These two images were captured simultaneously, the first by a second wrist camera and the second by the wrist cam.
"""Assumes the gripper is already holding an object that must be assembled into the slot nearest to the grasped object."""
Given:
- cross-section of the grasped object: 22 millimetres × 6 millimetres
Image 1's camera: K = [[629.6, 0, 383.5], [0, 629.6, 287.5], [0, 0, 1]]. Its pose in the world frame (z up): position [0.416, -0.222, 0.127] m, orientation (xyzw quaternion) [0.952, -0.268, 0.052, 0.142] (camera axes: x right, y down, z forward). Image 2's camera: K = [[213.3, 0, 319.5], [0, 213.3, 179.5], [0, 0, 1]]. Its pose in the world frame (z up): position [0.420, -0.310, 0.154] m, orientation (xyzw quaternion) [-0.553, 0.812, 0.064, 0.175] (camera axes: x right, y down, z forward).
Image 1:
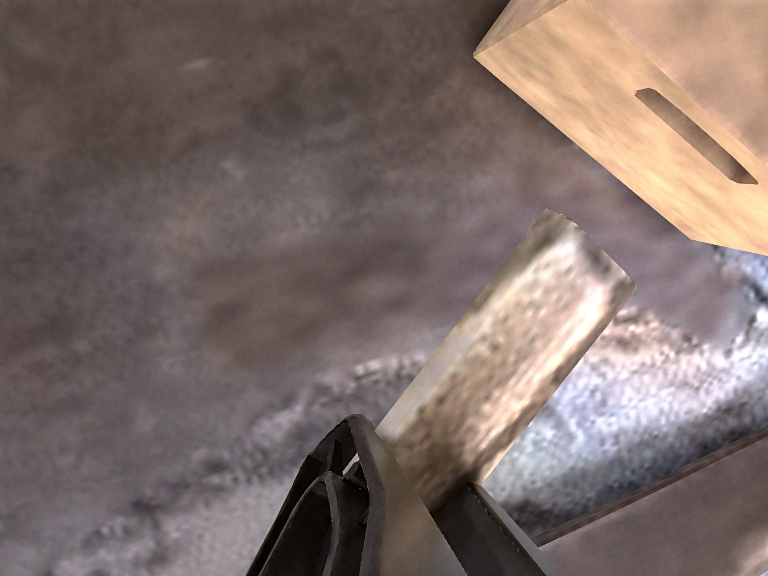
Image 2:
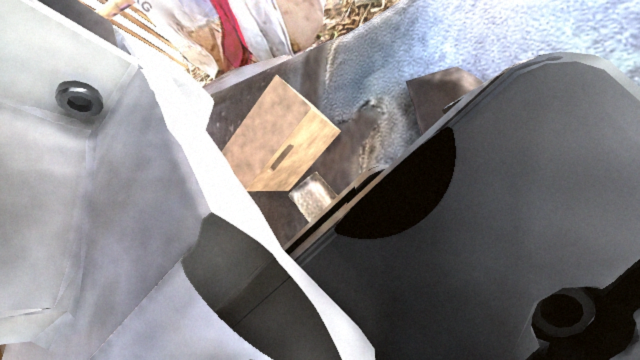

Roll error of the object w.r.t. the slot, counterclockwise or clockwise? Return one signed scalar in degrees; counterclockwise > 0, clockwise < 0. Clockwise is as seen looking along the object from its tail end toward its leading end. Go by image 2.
-19.8
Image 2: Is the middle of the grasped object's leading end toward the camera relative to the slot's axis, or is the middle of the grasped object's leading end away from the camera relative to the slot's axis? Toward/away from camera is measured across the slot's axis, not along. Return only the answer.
Away
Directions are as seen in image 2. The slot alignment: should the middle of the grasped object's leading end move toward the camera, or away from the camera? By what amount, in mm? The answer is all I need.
Toward, 2.6 mm
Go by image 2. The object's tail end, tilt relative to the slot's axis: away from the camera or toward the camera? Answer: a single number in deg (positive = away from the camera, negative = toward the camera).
-0.6
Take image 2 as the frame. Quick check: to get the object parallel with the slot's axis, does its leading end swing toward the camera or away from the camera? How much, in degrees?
Toward, 0.6°
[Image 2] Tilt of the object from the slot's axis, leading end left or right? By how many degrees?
Right, 1.3°
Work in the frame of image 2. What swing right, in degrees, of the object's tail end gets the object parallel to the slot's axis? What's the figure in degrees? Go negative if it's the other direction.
1.3
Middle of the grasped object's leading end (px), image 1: (595, 248)
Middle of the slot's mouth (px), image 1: (696, 137)
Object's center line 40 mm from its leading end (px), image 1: (438, 448)
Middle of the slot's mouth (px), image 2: (280, 158)
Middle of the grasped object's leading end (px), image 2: (302, 183)
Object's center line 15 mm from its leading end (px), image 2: (318, 202)
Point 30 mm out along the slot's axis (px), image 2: (310, 193)
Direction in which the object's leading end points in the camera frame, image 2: [-0.62, -0.71, 0.32]
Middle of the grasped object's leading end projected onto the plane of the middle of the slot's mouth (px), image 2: (281, 160)
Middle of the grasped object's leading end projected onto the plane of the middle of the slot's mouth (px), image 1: (683, 134)
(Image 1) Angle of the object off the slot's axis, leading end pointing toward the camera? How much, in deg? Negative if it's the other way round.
-1.3
